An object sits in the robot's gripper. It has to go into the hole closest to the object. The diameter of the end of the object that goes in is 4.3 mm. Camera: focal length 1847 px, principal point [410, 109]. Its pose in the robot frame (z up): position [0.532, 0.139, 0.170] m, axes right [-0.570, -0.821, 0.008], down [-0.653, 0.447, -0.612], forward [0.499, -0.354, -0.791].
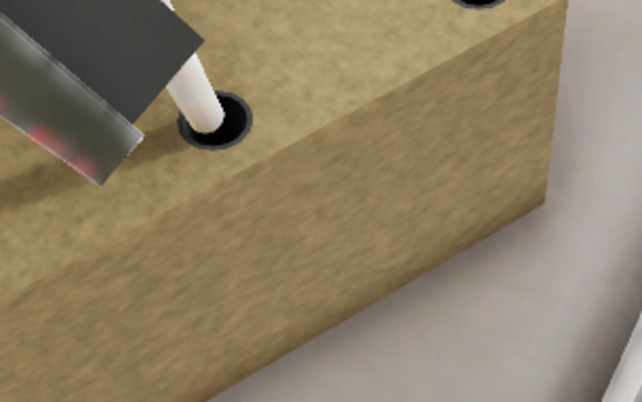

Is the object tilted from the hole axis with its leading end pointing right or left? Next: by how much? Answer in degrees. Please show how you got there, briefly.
Leading end at [206, 117]
10 mm back along its center line: [177, 69]
If it were straight, that would be at [197, 46]
The difference has a component of 22.4 px left
At about 11.66 px/mm, that's 22.4 / 11.66 = 1.9 mm
Its top leans asin(1.9 / 10) = 11° that way, so its leading end points right
Final answer: 11 degrees right
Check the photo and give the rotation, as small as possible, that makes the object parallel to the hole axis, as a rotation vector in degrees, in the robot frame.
[15, 5, 0]
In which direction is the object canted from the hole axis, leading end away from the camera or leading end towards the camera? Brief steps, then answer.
Leading end at [206, 117]
10 mm back along its center line: [177, 69]
If it were straight, that would be at [197, 46]
The difference has a component of 17.3 px towards the camera
At about 8.92 px/mm, that's 17.3 / 8.92 = 1.9 mm
Its top leans asin(1.9 / 10) = 11° that way, so its leading end points away from the camera
Final answer: away
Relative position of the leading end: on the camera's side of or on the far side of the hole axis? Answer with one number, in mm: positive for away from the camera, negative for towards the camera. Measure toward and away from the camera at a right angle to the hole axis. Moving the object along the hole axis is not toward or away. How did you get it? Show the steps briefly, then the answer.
Leading end at [206, 117], hole at [215, 120]
Gap along the axis ≈ 1.3 mm
Pushed straight in, it lands at [207, 125]
Its miss has a component of 4.2 px towards the camera
Scale that way ≈ 8.65 px/mm
Offset = 4.2 / 8.65 = 0.5 mm
Final answer: -0.5
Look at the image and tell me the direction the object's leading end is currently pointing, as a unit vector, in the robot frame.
[0.09, -0.26, -0.96]
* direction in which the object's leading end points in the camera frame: [0.15, 0.41, 0.90]
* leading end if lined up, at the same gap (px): [214, 111]
